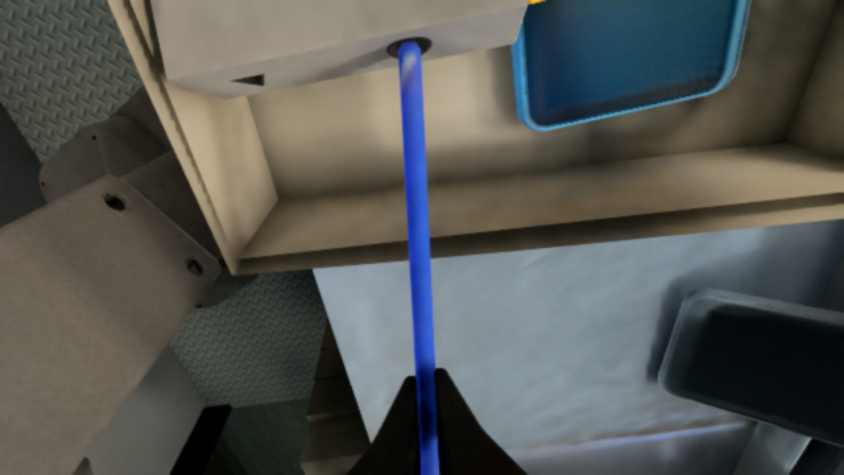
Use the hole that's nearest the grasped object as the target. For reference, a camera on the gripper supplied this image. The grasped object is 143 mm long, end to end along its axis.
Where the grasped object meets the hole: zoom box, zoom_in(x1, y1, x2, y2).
zoom_in(330, 0, 500, 170)
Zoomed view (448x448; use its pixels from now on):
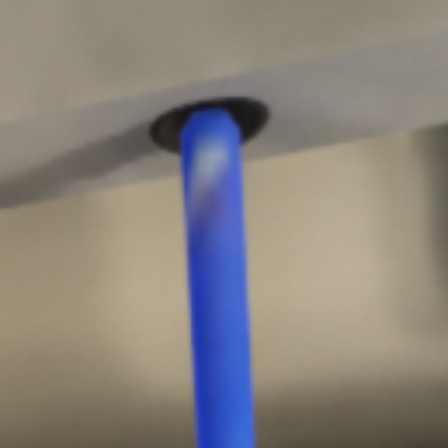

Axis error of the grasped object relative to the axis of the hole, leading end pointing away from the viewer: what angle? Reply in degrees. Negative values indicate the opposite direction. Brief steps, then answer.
Leading end at (208, 114)
20 mm back along its center line: (219, 329)
If it were straight, that would be at (238, 326)
The difference has a component of 0.9 px away from the viewer
At about 1.92 px/mm, that's 0.9 / 1.92 = 0.5 mm
Its back end leans asin(0.5 / 20) = 1° that way, so its leading end points toward the viewer
So: -1

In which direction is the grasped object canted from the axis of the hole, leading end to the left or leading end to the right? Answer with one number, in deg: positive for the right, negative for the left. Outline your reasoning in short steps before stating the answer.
Leading end at (208, 114)
20 mm back along its center line: (219, 329)
If it were straight, that would be at (238, 326)
The difference has a component of 19.0 px to the left
At about 10.18 px/mm, that's 19.0 / 10.18 = 1.9 mm
Its back end leans asin(1.9 / 20) = 5° that way, so its leading end points to the right
So: 5

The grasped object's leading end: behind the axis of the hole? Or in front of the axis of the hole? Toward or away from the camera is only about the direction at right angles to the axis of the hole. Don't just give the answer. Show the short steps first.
Leading end at (208, 114), hole at (211, 129)
Gap along the axis ≈ 0.1 mm
Pushed straight in, it lands at (208, 112)
Its miss has a component of 16.9 px toward the viewer
Scale that way ≈ 4.07 px/mm
Offset = 16.9 / 4.07 = 4.2 mm
So: in front
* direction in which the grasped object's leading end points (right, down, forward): [-0.05, -0.99, -0.14]
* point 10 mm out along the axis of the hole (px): (225, 232)
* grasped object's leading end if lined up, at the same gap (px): (211, 130)
